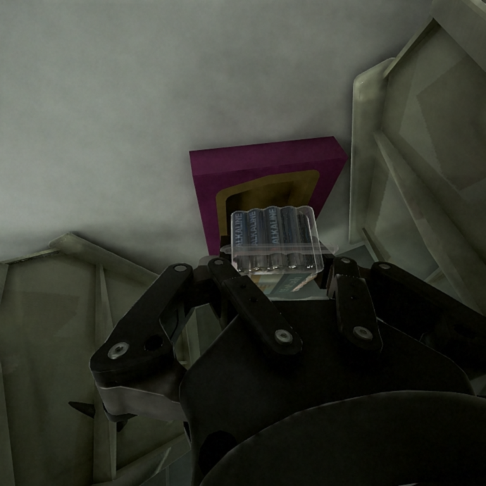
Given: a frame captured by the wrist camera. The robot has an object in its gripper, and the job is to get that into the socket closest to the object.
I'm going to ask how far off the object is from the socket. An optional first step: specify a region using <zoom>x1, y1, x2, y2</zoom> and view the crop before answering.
<zoom>190, 140, 350, 300</zoom>
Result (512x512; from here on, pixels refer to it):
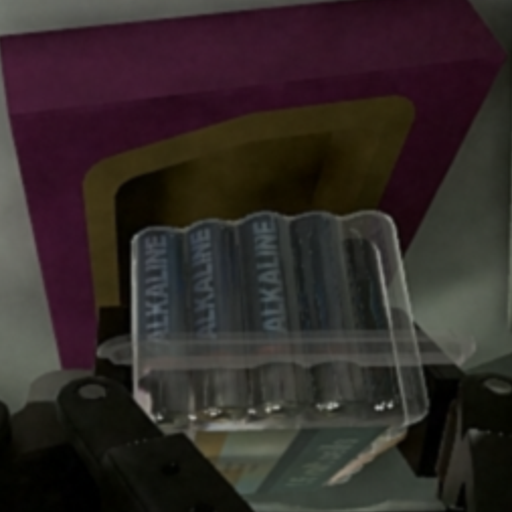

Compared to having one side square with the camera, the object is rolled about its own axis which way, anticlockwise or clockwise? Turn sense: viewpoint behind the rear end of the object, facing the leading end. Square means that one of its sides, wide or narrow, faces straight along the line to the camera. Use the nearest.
clockwise

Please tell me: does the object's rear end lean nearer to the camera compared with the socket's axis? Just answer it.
no

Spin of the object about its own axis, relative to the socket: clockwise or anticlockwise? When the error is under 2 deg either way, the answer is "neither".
neither

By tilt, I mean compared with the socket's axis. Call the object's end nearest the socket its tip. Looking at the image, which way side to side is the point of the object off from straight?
Right

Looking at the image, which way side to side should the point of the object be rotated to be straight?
Left

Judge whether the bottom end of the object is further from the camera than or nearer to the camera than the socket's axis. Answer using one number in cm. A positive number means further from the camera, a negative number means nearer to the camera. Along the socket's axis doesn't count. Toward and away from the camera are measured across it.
-0.09
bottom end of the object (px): x=246, y=284
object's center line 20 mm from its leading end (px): x=252, y=360
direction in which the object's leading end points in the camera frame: [-0.03, -0.91, 0.41]
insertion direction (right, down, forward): [-0.21, -0.83, 0.51]
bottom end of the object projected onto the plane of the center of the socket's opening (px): x=233, y=244
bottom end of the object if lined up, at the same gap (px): x=247, y=285
